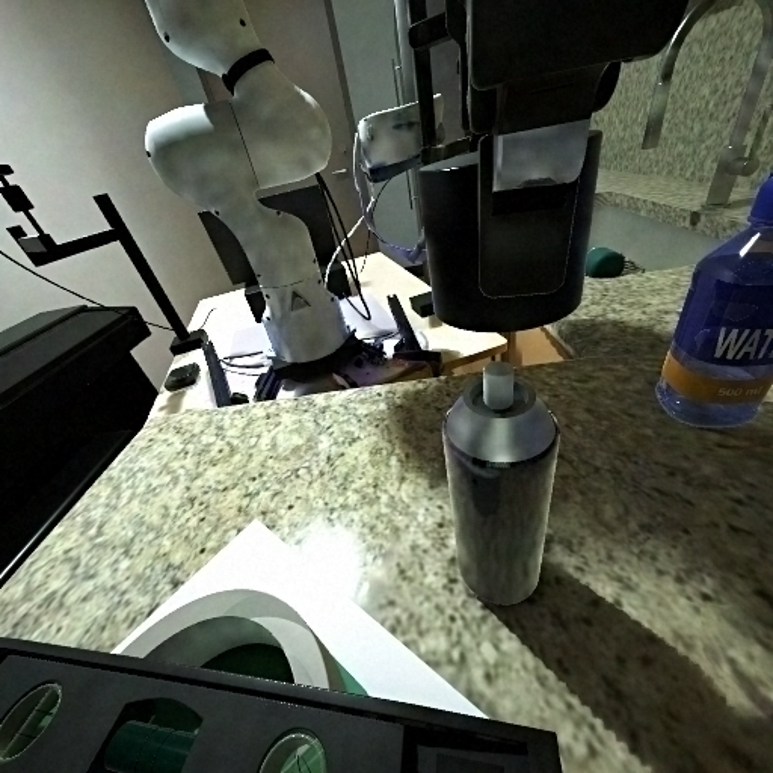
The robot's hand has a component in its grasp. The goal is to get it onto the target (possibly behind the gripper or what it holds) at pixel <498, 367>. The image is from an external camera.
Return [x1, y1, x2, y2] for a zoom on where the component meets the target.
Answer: [400, 230, 600, 430]
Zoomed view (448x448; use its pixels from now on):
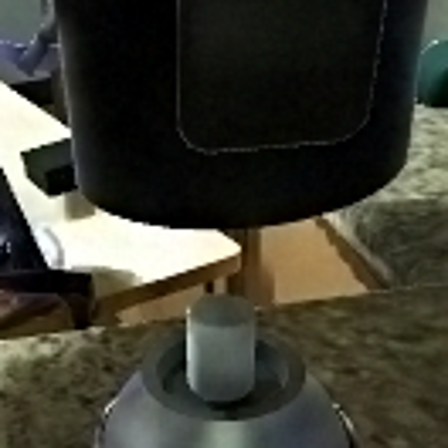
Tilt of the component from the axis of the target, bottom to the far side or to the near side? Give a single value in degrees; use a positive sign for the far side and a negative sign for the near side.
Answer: 0
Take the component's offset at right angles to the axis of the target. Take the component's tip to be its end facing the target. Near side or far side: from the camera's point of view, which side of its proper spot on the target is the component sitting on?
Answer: Far side
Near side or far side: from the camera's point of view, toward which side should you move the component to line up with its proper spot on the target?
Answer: Near side
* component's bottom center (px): [231, 157]
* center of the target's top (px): [221, 308]
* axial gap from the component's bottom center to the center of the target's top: 27 mm
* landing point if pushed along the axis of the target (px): [229, 292]
